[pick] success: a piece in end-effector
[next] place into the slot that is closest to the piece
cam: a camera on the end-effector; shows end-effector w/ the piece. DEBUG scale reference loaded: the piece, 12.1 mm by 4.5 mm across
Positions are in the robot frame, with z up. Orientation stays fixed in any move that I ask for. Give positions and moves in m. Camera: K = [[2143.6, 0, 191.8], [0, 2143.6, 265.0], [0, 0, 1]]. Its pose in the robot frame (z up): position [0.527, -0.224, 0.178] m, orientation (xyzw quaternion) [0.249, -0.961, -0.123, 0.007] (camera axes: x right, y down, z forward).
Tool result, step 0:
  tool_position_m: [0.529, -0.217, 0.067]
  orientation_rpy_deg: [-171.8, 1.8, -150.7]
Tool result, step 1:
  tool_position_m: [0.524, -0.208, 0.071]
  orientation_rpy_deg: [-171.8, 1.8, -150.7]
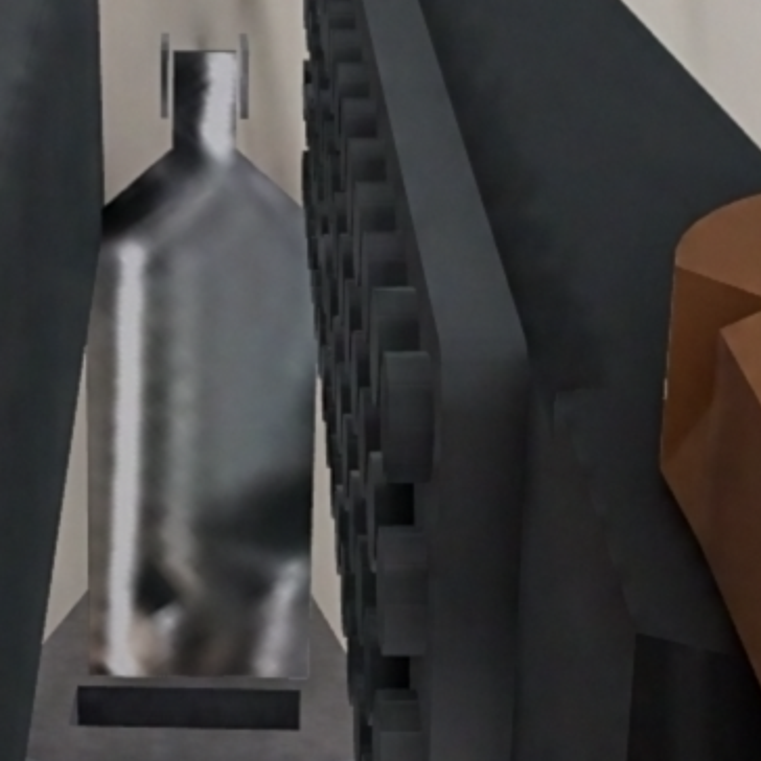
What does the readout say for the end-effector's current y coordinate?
-0.208 m
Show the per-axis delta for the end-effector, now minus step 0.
[-0.005, 0.009, 0.004]
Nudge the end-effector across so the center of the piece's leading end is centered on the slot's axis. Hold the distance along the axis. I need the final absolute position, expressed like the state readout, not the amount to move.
[0.525, -0.208, 0.071]
